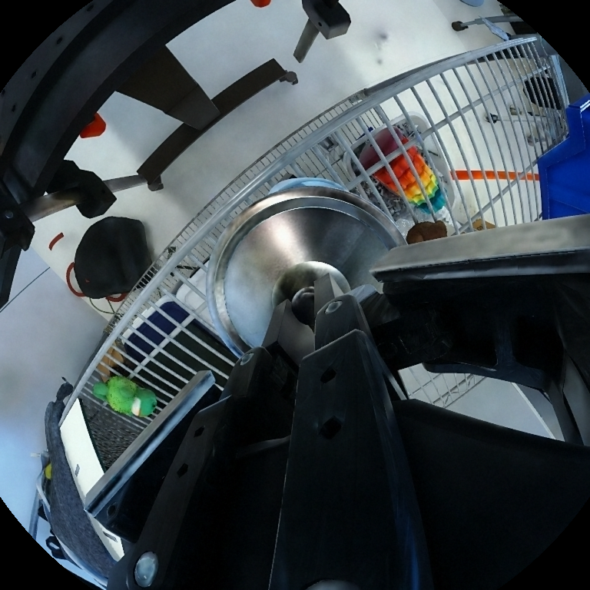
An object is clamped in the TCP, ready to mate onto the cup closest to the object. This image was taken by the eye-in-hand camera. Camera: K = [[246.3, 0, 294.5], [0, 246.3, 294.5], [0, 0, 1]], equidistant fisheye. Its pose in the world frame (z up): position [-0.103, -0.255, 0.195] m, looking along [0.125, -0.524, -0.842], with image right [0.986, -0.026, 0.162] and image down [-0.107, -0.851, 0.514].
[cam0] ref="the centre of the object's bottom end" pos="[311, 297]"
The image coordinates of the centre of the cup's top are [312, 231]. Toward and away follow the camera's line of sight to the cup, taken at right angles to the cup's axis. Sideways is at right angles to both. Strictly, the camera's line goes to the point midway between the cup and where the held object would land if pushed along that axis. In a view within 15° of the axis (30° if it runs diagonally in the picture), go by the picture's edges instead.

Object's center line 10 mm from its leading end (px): [312, 305]
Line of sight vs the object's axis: 21°
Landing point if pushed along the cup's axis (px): [305, 283]
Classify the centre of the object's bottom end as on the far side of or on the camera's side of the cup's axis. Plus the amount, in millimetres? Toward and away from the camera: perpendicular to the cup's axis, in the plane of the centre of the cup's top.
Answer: 22 mm to the far side
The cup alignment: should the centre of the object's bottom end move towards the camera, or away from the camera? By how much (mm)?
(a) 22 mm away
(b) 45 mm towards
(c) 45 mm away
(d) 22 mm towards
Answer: d
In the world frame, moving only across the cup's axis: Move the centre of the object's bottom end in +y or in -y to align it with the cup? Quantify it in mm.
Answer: 27 mm +y
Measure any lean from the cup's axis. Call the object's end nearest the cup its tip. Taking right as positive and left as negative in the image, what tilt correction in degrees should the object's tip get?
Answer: -5°
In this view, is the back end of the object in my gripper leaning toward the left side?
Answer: Yes
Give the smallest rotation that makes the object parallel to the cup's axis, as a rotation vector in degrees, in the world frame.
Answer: [11, 12, 0]
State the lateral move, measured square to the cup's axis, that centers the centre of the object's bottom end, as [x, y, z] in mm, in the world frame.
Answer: [3.5, 26.8, 0.0]
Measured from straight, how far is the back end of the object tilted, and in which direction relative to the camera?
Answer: 15°, toward the camera
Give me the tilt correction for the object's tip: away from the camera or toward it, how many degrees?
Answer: Toward the camera, 15°
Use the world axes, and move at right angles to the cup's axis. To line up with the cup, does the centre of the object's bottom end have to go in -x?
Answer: No
